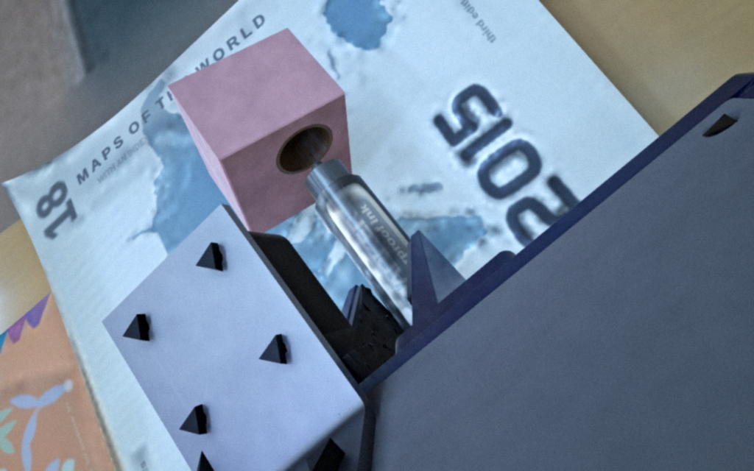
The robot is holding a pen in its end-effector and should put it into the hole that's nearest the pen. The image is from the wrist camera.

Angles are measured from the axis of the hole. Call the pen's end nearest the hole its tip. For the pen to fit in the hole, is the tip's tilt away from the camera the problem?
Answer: No

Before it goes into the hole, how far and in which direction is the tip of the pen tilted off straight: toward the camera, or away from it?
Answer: 5° toward the camera

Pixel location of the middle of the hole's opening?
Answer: (305, 149)

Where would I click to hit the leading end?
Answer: (314, 162)

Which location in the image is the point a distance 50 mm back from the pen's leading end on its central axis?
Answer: (394, 266)

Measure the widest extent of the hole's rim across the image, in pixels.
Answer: 58 px

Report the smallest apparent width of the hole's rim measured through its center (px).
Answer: 33 px

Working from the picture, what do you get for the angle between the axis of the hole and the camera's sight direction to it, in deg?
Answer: 56°

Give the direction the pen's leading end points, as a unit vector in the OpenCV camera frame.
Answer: [-0.58, -0.75, 0.31]

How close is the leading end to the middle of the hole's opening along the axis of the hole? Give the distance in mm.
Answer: 7.0 mm

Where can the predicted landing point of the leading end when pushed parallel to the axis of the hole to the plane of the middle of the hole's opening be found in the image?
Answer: (304, 150)

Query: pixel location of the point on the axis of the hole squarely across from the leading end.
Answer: (314, 162)

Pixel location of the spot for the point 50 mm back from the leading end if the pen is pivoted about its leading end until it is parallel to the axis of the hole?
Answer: (393, 262)
